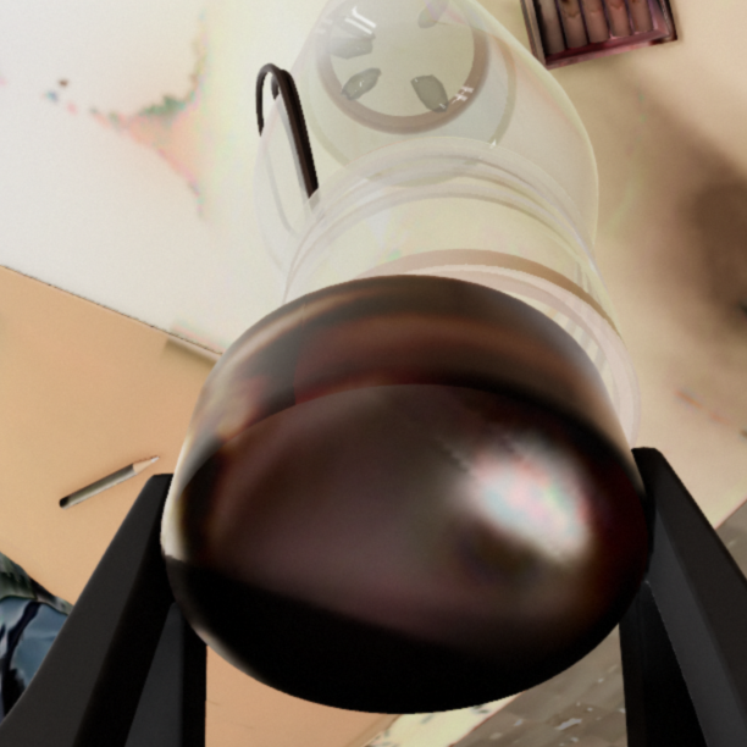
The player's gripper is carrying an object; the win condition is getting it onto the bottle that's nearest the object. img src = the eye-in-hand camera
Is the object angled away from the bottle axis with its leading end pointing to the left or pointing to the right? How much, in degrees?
1° left
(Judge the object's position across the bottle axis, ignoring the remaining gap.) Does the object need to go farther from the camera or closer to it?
Closer to the camera, by 3 mm.
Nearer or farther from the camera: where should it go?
nearer
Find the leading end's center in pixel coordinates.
[403, 465]
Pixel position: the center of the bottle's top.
[458, 438]
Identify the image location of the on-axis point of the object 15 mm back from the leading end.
[406, 552]
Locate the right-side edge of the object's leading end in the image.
[613, 450]
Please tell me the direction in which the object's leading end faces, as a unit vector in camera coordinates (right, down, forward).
[0.07, -0.65, 0.75]
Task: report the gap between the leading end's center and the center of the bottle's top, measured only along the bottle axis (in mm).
0
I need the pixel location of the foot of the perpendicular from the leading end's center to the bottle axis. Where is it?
[458, 440]
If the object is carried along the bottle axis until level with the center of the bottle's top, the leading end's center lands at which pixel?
[403, 463]
